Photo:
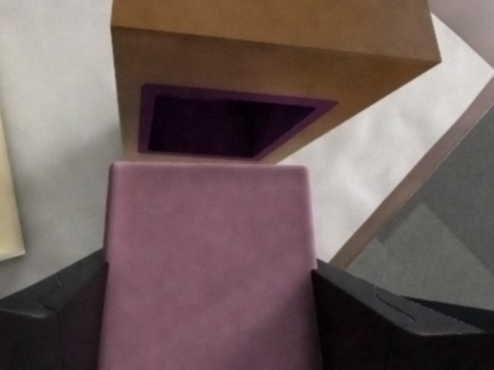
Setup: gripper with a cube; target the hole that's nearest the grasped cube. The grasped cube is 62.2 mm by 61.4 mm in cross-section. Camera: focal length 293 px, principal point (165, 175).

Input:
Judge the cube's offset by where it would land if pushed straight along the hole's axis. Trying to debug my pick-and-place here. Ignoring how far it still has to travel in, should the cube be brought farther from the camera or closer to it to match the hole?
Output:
Farther

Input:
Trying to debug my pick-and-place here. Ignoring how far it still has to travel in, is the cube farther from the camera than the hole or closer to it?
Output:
Closer

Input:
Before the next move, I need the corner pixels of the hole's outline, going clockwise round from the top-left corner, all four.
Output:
(156, 92), (318, 107), (253, 158), (147, 150)

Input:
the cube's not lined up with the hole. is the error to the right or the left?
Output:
to the left

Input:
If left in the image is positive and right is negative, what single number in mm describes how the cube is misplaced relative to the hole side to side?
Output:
+6.9 mm

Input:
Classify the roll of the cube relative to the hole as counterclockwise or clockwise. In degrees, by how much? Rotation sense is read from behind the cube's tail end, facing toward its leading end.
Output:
Counterclockwise, 9°

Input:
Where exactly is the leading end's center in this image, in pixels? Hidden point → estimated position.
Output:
(200, 182)

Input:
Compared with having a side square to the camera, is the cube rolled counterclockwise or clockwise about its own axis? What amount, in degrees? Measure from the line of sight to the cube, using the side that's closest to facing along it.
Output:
Clockwise, 4°

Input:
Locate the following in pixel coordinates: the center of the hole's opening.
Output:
(216, 133)

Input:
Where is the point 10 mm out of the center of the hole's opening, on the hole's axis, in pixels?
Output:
(216, 152)

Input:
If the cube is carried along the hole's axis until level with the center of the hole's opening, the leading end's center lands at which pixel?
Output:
(200, 119)

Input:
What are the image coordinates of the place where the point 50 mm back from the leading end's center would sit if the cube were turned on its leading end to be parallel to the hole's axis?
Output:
(199, 316)

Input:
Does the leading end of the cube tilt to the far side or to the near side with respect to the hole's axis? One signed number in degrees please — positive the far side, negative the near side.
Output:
-2

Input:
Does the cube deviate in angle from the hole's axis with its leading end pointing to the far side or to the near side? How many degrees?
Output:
Near side, 2°
